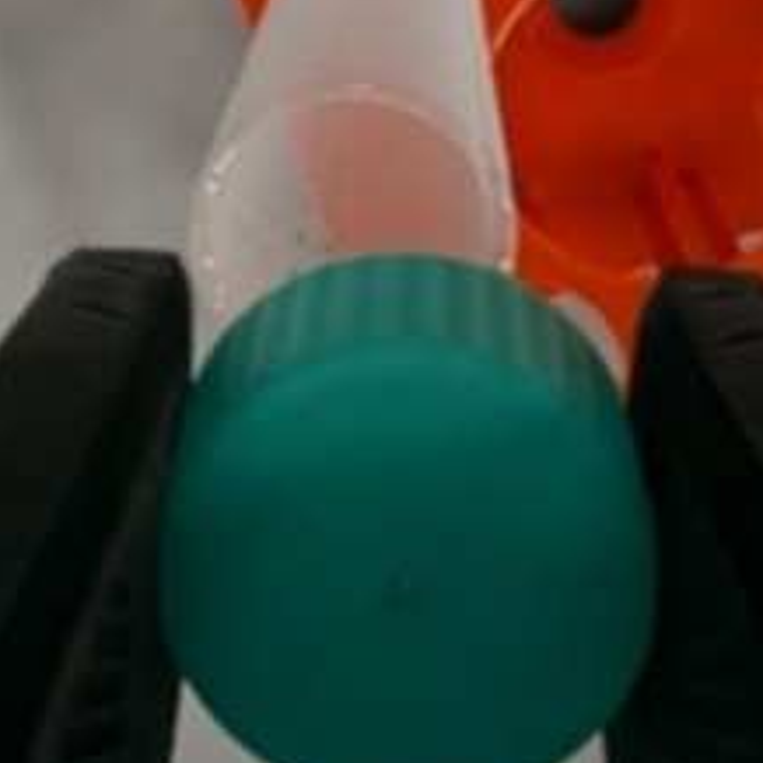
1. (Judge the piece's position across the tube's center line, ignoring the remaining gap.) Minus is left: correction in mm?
-3.0 mm
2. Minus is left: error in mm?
3.0 mm
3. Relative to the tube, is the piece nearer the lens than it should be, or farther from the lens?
Farther
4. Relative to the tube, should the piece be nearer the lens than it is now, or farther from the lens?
Nearer
